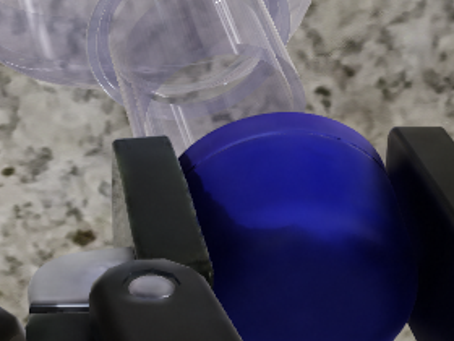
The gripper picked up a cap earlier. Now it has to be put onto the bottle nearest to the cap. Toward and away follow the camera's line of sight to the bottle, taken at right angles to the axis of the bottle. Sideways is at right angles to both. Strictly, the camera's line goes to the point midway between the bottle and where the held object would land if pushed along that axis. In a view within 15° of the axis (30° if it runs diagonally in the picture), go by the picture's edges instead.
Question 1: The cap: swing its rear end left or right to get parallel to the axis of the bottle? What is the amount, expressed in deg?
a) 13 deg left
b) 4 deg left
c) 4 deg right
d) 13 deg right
c

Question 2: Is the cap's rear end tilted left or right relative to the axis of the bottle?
left
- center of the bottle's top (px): x=219, y=116
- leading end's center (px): x=271, y=202
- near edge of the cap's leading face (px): x=238, y=117
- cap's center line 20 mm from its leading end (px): x=302, y=316
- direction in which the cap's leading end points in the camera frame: [-0.05, -0.57, 0.82]
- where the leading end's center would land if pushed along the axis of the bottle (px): x=235, y=113
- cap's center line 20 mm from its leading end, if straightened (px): x=314, y=313
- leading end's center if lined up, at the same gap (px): x=253, y=206
